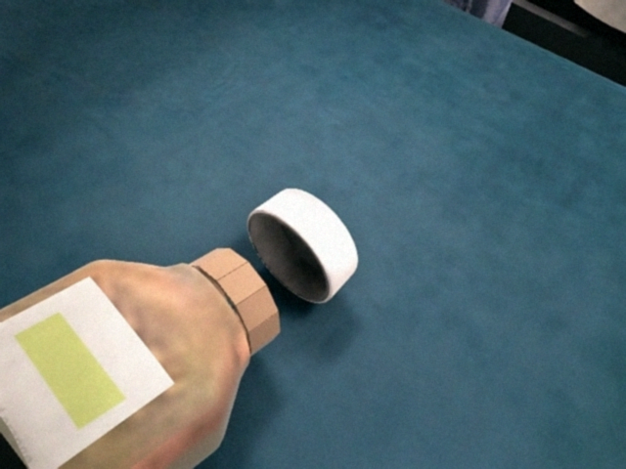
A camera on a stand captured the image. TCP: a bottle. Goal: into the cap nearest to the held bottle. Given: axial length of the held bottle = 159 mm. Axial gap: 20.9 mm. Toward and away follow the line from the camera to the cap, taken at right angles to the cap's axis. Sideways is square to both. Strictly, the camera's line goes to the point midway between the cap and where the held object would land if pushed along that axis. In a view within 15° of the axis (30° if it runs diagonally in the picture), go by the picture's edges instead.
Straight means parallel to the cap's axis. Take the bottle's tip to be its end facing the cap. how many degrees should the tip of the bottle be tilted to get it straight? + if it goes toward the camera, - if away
+6°
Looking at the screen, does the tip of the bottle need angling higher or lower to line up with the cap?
Higher
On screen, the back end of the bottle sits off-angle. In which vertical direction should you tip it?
Down
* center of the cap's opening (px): (287, 258)
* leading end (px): (244, 294)
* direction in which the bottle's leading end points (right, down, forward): [0.71, -0.44, 0.55]
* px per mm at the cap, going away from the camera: 1.1
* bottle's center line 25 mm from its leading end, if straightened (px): (185, 346)
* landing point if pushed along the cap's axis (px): (287, 256)
